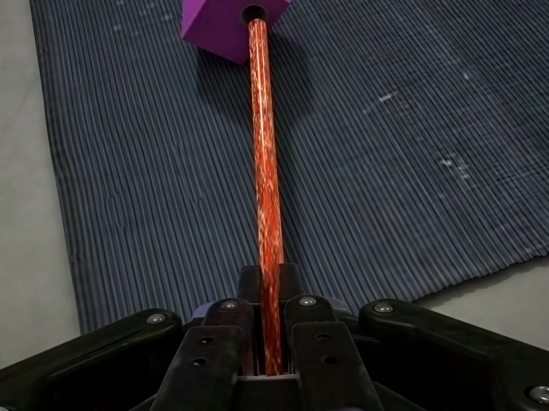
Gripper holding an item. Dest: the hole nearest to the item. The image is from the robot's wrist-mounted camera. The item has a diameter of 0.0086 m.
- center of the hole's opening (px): (254, 15)
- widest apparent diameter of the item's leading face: 17 px
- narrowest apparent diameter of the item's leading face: 14 px
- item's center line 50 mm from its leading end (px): (261, 100)
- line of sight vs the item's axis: 38 deg
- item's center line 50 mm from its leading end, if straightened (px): (263, 101)
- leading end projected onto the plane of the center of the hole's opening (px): (256, 12)
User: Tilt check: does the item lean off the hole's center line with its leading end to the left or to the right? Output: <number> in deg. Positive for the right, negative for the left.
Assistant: 1
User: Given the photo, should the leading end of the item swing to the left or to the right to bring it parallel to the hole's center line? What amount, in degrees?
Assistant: left, 1 deg
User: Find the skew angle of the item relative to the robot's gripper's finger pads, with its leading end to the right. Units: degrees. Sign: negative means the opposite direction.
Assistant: -2
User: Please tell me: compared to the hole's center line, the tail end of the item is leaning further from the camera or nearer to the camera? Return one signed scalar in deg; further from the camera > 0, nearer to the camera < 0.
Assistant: -1
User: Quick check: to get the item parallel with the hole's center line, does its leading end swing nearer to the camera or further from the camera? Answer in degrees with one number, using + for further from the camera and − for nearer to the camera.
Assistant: -1
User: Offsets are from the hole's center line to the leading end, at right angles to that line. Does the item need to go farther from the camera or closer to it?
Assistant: Farther from the camera, by 2.1 mm.
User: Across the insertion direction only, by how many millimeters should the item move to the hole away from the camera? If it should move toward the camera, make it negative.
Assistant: +2.1 mm
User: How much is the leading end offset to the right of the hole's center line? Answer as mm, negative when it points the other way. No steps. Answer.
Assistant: 1.2
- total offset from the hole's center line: 2.4 mm
